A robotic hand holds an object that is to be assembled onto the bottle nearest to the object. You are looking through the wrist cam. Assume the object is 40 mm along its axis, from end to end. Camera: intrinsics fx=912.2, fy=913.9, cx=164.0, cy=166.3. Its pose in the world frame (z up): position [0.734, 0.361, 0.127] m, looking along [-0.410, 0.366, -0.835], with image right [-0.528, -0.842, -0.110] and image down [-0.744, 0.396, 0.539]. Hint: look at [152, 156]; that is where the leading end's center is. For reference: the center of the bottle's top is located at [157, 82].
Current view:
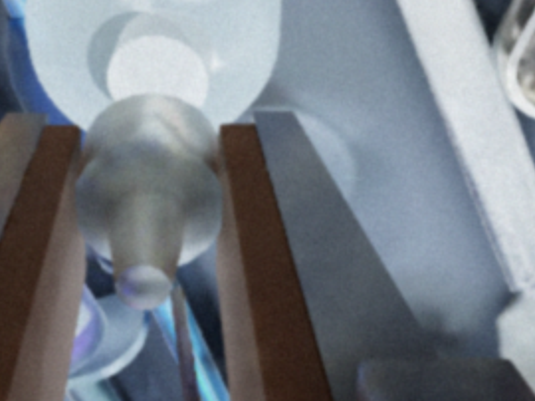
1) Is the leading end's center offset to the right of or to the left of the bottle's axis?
right

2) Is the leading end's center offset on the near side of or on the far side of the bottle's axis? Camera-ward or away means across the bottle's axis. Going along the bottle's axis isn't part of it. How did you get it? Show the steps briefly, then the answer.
Leading end at [152, 156], bottle at [157, 82]
Gap along the axis ≈ 5.2 mm
Pushed straight on, it lands at [158, 128]
Its miss has a component of 44.3 px to the far side
Scale that way ≈ 9.09 px/mm
Offset = 44.3 / 9.09 = 4.9 mm
So: far side

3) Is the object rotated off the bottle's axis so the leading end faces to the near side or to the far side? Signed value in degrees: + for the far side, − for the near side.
+4

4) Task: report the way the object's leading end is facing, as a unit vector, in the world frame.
[0.00, 0.10, -0.99]

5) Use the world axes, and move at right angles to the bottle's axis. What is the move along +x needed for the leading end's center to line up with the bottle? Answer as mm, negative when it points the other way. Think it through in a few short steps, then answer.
Move right ≈ -1.1 mm, along [-0.70, -0.72, 0.00]
Move to the far side ≈ -4.9 mm, along [-0.72, 0.70, 0.00]
x: -1.1 × -0.7 + -4.9 × -0.72 = 4.3 mm
So: +4.3

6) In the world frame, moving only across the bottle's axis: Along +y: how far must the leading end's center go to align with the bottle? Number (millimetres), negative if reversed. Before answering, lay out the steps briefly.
Move right ≈ -1.1 mm, along [-0.70, -0.72, 0.00]
Move to the far side ≈ -4.9 mm, along [-0.72, 0.70, 0.00]
y: -1.1 × -0.72 + -4.9 × 0.7 = -2.6 mm
So: -2.6

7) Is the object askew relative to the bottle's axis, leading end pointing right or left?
left

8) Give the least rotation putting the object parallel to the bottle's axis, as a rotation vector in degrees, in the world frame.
[-6, 0, 0]

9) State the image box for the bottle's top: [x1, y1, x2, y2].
[106, 35, 208, 126]

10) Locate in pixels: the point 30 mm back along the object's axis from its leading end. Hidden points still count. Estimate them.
[136, 385]

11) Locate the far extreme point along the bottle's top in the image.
[147, 125]

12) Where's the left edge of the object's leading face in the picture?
[83, 142]

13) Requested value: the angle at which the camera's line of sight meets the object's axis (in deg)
29°

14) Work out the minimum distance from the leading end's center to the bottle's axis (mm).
5.0 mm
